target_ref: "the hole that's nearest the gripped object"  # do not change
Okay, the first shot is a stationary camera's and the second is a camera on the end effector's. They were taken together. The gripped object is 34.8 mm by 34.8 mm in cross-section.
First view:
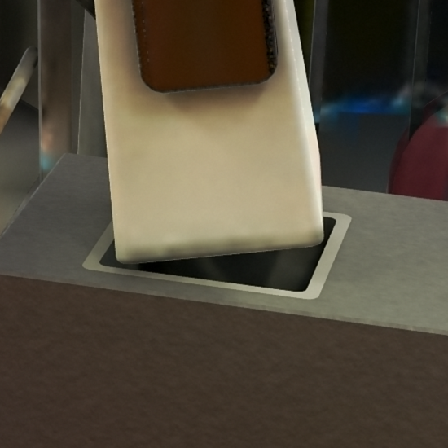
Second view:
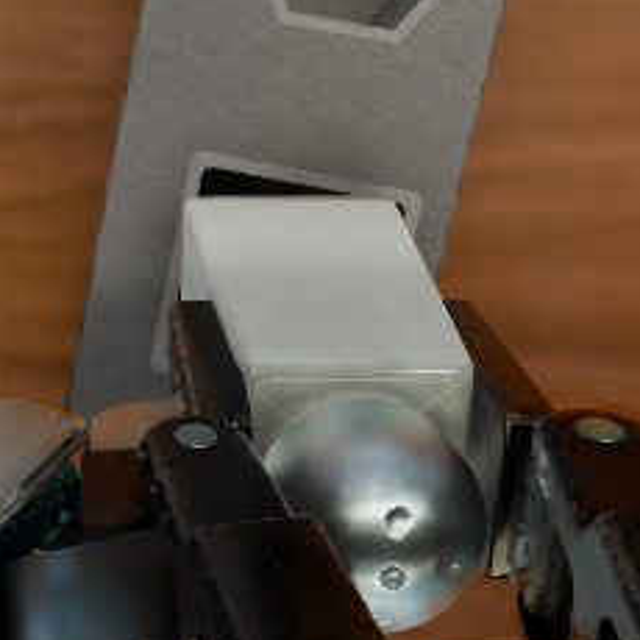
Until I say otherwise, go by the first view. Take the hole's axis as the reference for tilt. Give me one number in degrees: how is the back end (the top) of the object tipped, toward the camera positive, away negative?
+5°
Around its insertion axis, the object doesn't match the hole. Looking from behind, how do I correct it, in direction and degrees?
Clockwise by 10°
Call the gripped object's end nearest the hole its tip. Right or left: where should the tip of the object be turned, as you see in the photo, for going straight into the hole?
left
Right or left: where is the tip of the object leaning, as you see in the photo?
right
